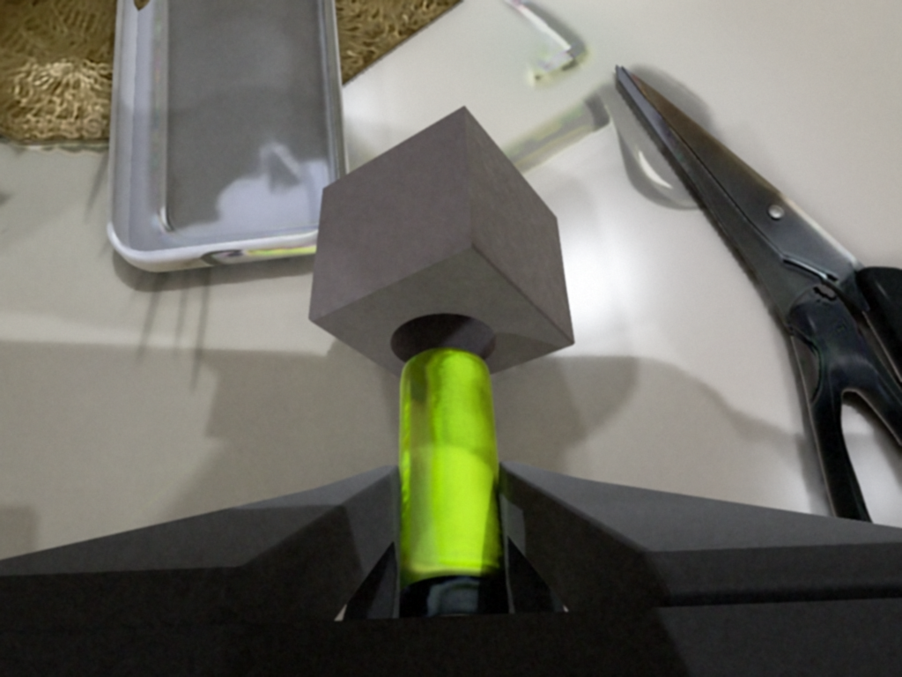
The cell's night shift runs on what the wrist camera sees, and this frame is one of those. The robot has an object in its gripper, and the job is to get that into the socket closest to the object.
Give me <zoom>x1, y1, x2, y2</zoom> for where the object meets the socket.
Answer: <zoom>240, 137, 780, 677</zoom>
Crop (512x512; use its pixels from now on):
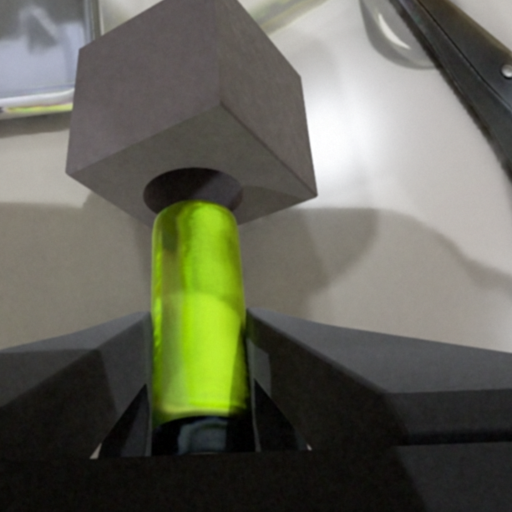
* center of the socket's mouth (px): [193, 196]
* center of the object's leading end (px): [195, 222]
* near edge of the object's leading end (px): [194, 196]
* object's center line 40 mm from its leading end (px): [201, 416]
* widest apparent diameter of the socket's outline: 101 px
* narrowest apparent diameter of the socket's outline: 55 px
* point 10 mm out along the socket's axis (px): [194, 237]
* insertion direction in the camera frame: [-0.02, -0.84, 0.55]
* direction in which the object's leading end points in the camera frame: [-0.03, -0.77, 0.63]
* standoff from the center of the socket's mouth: 8 mm
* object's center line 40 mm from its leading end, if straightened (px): [199, 424]
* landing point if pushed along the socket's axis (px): [194, 189]
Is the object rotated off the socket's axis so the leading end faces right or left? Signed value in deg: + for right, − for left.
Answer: -1
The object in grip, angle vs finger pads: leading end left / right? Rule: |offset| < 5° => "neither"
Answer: neither
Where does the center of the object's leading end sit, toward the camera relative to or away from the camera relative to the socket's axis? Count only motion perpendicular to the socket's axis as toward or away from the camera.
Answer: toward
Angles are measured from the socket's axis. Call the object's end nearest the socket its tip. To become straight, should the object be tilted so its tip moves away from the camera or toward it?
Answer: It should be tilted so its tip moves toward the camera.
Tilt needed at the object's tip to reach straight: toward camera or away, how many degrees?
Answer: Toward, 6°
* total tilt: 6°
